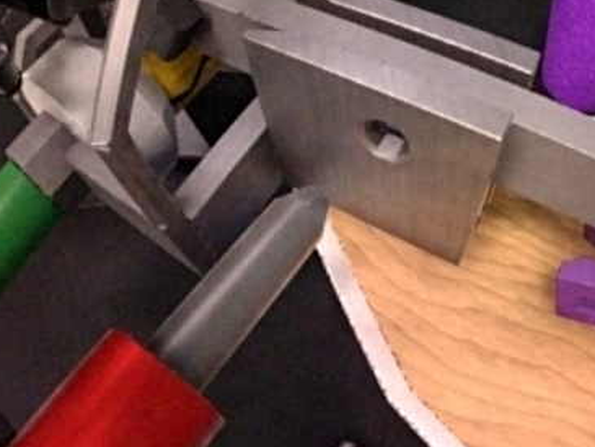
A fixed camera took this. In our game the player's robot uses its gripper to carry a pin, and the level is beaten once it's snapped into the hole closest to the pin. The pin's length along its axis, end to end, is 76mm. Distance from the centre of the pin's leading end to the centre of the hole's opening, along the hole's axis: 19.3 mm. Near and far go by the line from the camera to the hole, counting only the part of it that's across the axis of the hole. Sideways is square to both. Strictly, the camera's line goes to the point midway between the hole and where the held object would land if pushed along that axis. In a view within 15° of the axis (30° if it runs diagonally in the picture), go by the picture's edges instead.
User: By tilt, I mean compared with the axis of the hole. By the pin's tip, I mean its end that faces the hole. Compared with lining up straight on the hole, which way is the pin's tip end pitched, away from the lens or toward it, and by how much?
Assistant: Away from the lens, 11.0°
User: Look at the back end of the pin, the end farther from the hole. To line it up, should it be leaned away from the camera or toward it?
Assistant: Away
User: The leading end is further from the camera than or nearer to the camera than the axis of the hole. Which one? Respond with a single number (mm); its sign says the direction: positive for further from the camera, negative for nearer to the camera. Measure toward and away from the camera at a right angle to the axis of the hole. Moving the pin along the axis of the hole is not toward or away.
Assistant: -8
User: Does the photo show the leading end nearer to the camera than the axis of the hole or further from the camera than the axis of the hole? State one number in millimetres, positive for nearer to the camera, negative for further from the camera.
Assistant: 8
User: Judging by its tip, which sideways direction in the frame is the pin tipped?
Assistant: Right
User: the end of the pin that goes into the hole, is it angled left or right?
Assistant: right
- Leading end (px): [317, 196]
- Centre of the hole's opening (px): [384, 141]
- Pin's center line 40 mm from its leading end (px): [133, 416]
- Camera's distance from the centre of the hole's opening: 8.9 cm
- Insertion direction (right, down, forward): [0.47, -0.71, 0.53]
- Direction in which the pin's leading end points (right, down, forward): [0.46, -0.57, 0.68]
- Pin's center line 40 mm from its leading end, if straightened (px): [158, 428]
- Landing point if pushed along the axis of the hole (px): [380, 106]
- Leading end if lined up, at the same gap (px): [328, 226]
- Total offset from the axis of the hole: 9 mm
